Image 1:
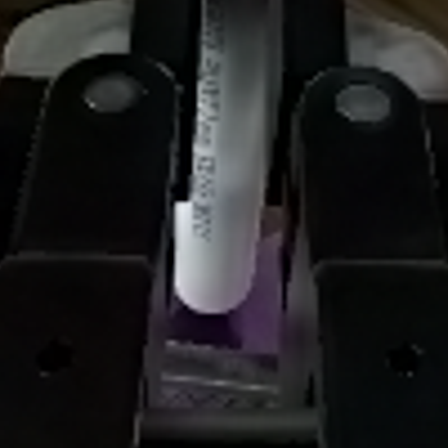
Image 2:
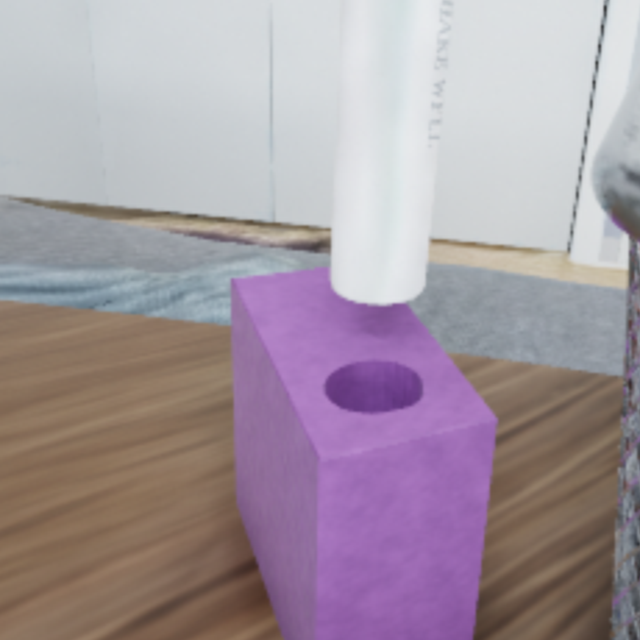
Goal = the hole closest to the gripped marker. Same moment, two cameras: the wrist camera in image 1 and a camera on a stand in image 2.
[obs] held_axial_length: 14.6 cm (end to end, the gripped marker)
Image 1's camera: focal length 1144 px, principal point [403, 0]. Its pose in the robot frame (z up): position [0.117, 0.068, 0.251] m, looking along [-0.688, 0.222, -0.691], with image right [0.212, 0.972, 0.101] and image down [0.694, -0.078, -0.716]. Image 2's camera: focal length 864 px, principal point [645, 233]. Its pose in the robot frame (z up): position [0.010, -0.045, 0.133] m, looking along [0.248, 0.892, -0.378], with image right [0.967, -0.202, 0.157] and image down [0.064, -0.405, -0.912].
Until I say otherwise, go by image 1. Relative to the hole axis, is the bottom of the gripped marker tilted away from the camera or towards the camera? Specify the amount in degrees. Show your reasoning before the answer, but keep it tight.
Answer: If it were straight, the gripped marker would be seen about 32° from end-on
It's seen about 32° from end-on
Its tail end leans 32 - 32 = 0°
So: 0 degrees
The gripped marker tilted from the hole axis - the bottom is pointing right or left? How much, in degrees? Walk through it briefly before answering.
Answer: Bottom at [213, 282]
50 mm back along its center line: [227, 101]
If it were straight, that would be at [208, 99]
The difference has a component of 18.7 px right
At about 6.79 px/mm, that's 18.7 / 6.79 = 2.8 mm
Its tail end leans asin(2.8 / 50) = 3° that way, so its bottom points left
So: left, 3 degrees
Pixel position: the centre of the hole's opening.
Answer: [206, 332]
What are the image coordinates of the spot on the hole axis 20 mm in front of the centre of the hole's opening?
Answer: [204, 274]
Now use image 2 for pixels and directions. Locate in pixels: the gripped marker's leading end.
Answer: [378, 287]
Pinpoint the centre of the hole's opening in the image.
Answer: [375, 386]
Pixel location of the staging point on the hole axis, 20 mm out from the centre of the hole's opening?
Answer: [380, 272]
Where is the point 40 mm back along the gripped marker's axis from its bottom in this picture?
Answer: [395, 21]
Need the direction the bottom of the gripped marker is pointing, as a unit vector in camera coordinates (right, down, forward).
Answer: [-0.16, 0.93, 0.33]
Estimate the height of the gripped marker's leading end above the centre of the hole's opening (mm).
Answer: 16.5 mm
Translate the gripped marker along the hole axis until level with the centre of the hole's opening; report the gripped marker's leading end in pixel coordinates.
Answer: [373, 380]
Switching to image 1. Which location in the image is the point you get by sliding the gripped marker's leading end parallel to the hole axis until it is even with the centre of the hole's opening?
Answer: [214, 329]
